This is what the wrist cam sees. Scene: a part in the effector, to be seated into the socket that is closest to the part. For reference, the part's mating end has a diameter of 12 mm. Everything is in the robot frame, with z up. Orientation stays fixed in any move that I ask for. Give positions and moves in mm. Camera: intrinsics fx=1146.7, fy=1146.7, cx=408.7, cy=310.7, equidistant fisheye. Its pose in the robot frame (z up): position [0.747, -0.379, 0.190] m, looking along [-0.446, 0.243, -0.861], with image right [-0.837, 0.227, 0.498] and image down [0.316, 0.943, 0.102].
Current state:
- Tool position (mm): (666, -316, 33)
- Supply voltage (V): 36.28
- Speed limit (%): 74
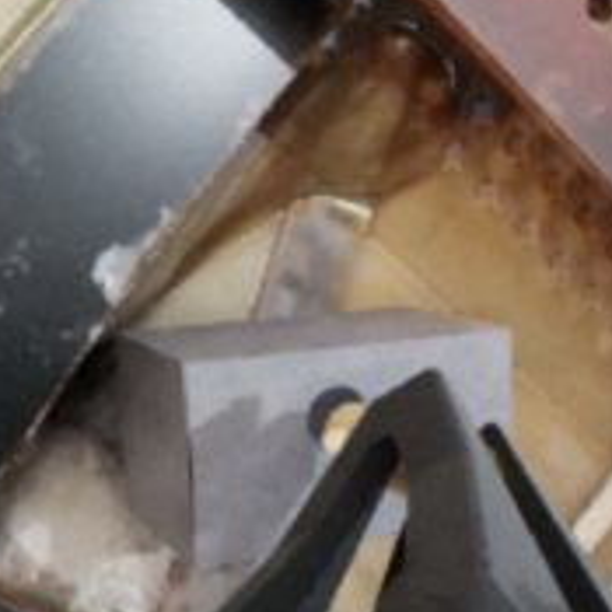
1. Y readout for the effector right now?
-316 mm
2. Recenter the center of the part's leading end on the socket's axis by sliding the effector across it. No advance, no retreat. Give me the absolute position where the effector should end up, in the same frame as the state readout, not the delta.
(662, -314, 33)
